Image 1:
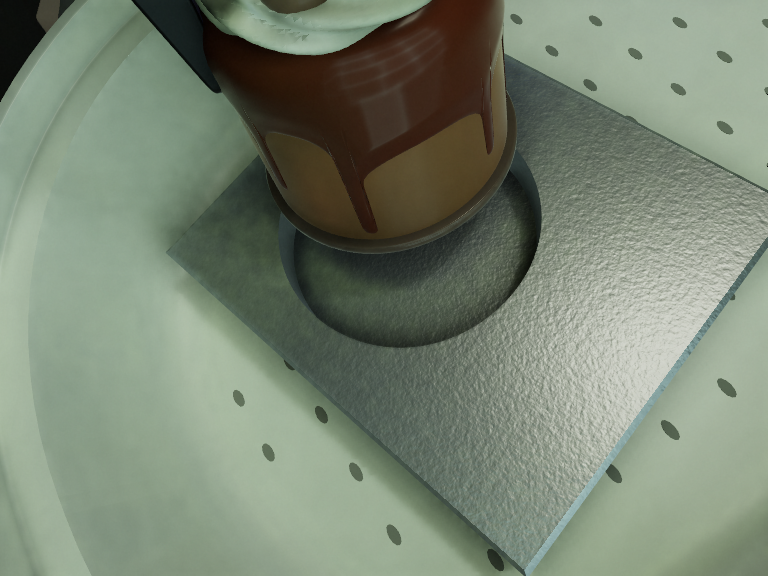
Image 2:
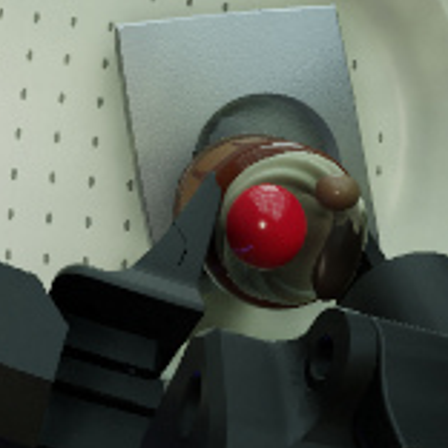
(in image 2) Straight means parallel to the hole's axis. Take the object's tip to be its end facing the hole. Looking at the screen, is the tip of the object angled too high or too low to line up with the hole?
Too high
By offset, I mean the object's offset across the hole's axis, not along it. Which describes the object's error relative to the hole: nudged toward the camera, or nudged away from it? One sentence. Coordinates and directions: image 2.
It's nudged toward the camera.
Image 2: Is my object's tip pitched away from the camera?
Yes.
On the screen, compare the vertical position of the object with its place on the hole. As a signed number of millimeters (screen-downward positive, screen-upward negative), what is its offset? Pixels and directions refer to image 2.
+16 mm
